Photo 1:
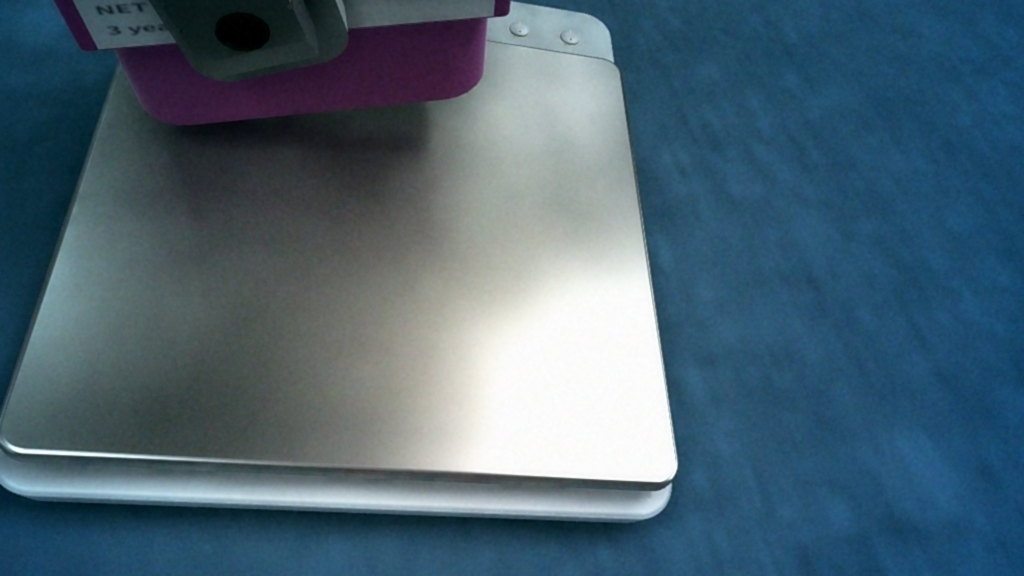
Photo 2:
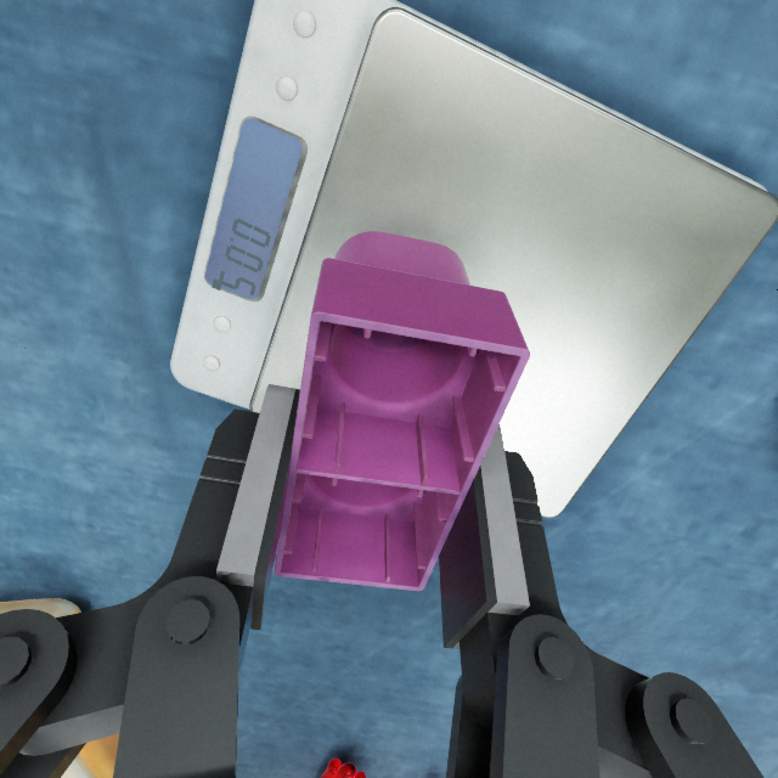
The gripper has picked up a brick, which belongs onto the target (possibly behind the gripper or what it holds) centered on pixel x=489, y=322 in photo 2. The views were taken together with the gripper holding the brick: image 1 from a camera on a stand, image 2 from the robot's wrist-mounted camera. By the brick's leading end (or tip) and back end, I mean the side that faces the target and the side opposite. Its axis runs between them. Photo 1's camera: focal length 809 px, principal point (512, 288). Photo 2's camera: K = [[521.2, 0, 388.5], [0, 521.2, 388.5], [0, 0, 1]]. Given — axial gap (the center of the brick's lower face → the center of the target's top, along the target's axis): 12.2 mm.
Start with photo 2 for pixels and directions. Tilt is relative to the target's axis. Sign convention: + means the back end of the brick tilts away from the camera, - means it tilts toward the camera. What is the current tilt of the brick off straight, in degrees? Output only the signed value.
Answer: +10
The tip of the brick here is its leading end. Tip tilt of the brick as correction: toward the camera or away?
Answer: As correction, the tip should be tilted 10° away from the camera.
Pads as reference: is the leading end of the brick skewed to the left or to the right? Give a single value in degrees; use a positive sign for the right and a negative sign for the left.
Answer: -1
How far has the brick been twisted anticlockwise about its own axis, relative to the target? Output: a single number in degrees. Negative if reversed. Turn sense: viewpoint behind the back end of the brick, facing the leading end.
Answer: +10
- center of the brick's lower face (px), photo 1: (314, 52)
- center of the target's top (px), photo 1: (382, 207)
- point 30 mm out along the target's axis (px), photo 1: (399, 82)
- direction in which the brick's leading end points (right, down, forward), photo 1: [-0.08, 0.46, 0.88]
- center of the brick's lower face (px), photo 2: (379, 359)
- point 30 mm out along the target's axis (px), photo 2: (515, 377)
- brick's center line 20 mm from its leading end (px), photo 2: (379, 416)
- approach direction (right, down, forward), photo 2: [0.01, -0.47, 0.88]
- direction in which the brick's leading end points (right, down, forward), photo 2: [-0.02, -0.61, 0.79]
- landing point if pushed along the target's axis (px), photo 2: (380, 338)
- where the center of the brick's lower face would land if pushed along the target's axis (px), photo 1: (313, 101)
